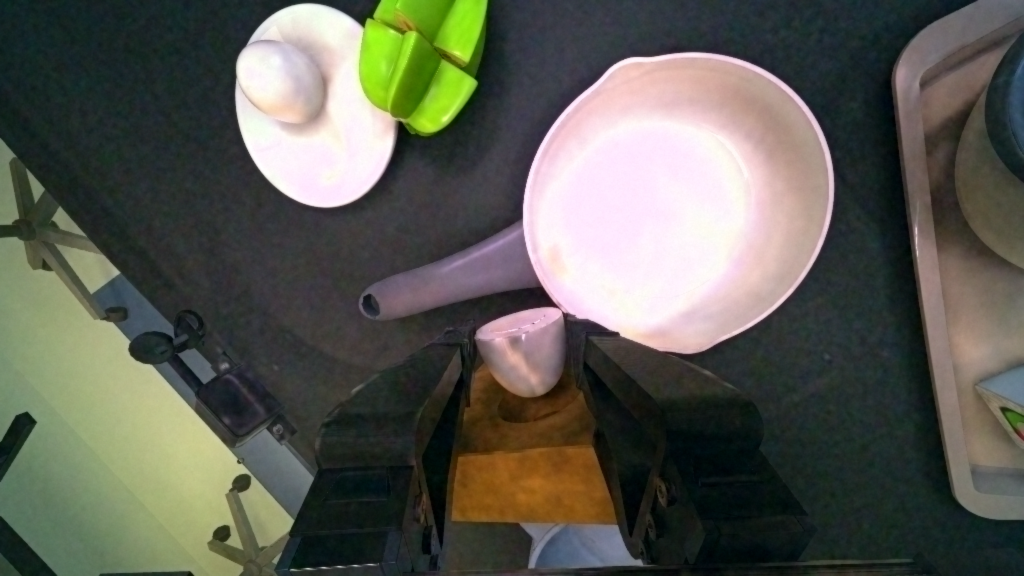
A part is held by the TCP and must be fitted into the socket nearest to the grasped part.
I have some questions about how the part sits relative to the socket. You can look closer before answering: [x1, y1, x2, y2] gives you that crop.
[470, 270, 650, 450]
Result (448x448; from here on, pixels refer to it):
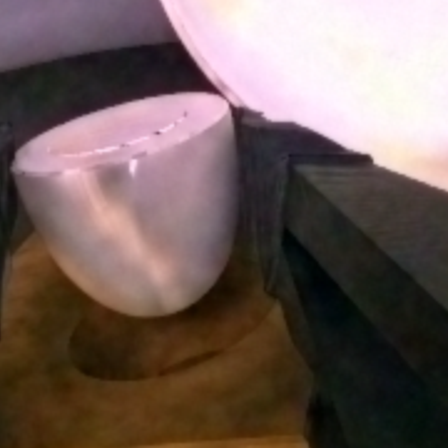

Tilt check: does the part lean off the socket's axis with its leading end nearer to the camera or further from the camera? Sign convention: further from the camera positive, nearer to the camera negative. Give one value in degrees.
0

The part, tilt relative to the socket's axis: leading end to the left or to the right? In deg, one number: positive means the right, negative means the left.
-4
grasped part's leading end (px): (168, 305)
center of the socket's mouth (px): (171, 312)
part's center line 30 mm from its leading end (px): (118, 133)
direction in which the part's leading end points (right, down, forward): [0.27, 0.95, 0.14]
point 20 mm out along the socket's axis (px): (131, 203)
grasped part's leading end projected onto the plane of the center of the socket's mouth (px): (172, 316)
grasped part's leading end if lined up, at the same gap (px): (167, 301)
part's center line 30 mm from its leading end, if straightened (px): (106, 137)
